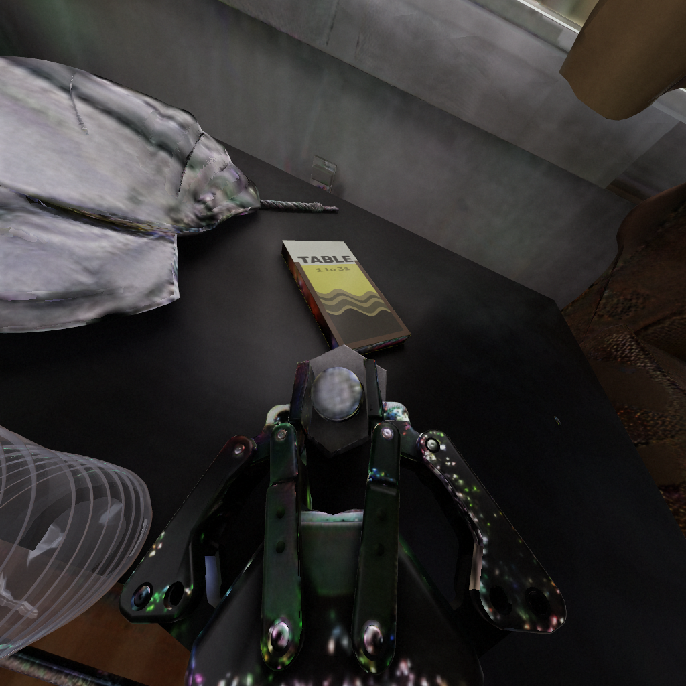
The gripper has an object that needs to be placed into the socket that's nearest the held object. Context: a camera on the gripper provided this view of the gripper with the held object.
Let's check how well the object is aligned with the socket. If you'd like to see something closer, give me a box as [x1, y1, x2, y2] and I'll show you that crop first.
[270, 360, 380, 470]
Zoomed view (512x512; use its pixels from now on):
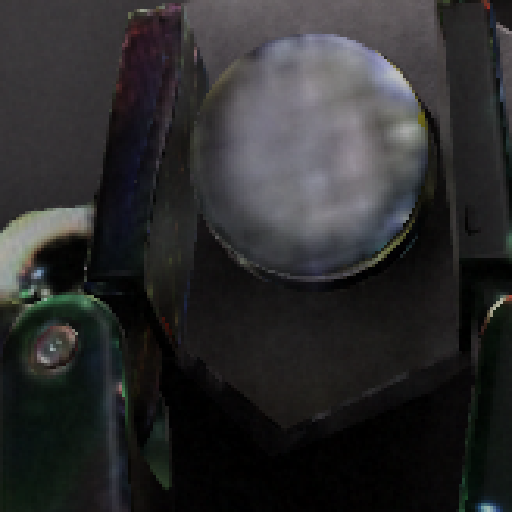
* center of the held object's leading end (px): (319, 169)
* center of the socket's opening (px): (316, 159)
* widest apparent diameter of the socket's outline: 254 px
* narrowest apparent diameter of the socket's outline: 241 px
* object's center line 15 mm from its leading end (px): (308, 153)
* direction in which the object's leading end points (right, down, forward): [0.07, 0.35, 0.93]
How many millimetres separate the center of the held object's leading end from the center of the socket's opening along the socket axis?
Hard to tell from nearly end-on: probably 0 to 6 mm. A side view would settle it.
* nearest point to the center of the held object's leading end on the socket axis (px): (312, 155)
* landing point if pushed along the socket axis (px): (323, 172)
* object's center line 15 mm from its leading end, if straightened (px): (298, 149)
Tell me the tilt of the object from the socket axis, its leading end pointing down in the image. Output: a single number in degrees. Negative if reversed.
-1.9
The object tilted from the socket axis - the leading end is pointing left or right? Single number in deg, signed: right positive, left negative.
-5.0
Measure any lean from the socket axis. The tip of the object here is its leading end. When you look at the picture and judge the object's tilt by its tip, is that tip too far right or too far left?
The tip is too far left.
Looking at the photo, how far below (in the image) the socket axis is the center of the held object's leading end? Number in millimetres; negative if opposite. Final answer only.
1.9
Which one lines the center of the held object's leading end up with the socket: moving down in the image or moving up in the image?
up
